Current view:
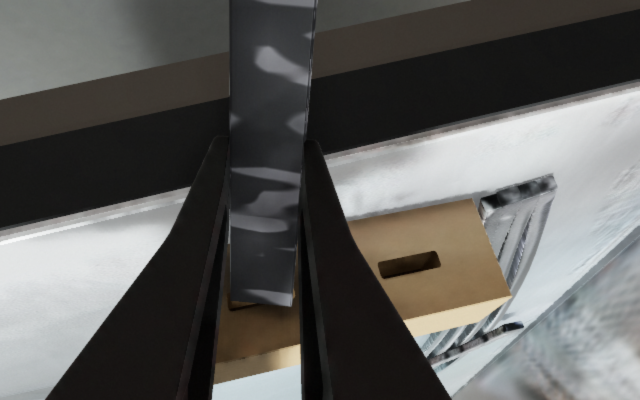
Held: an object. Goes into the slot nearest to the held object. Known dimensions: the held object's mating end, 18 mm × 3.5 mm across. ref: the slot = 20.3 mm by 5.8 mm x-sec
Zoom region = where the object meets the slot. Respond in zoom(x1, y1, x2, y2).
zoom(100, 90, 390, 380)
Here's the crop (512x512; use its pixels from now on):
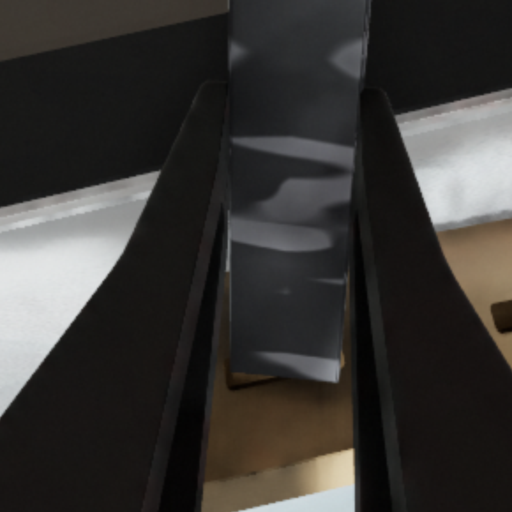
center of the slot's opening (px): (284, 363)
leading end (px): (285, 371)
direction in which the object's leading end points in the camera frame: [-0.09, 0.77, 0.63]
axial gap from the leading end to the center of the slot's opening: 3.6 mm
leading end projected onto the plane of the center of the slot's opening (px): (284, 377)
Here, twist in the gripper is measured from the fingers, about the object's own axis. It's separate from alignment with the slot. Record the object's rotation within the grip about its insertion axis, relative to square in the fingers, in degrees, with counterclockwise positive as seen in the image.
-6°
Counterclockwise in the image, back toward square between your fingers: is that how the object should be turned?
Yes
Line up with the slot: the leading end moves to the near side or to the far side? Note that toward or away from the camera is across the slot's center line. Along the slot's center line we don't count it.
far side
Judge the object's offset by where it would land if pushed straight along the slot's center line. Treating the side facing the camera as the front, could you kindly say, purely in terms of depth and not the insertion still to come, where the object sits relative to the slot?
In front of it
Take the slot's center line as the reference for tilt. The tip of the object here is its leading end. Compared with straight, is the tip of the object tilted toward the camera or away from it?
The tip is tilted 23° toward the camera.
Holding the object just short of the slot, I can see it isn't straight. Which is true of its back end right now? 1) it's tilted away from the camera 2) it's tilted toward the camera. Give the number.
1
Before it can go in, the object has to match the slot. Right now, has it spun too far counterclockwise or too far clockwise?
clockwise
